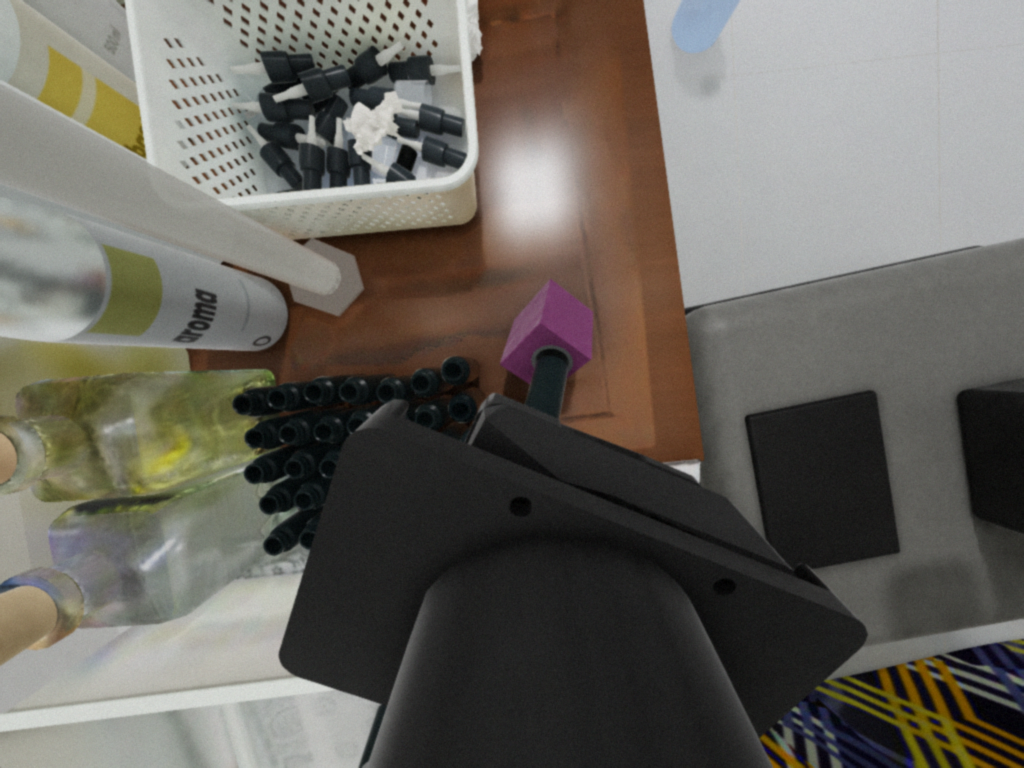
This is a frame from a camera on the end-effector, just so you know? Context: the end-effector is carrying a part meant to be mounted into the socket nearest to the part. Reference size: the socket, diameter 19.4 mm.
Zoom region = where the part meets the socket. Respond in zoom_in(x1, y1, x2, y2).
zoom_in(510, 320, 610, 420)
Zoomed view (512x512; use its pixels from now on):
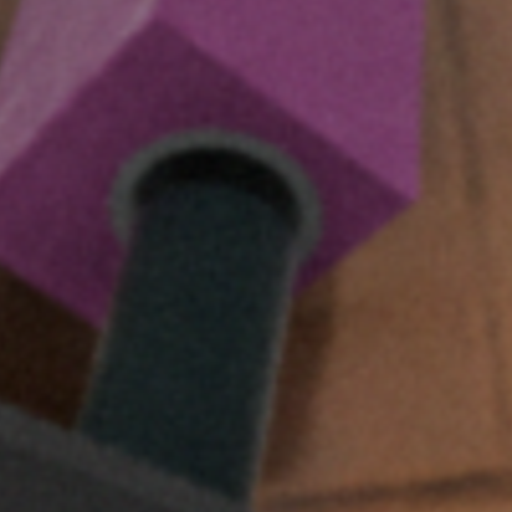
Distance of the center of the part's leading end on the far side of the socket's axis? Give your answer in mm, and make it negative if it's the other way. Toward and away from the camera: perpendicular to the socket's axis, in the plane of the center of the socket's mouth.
-0.6
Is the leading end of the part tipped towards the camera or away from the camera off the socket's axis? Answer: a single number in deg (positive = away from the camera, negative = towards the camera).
-3.8
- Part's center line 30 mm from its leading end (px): [167, 447]
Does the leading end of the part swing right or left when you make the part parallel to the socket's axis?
Left
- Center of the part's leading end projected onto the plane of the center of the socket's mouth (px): [218, 212]
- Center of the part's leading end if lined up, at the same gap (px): [209, 244]
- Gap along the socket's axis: 5.1 mm
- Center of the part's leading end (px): [213, 241]
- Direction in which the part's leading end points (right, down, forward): [0.23, -0.72, 0.66]
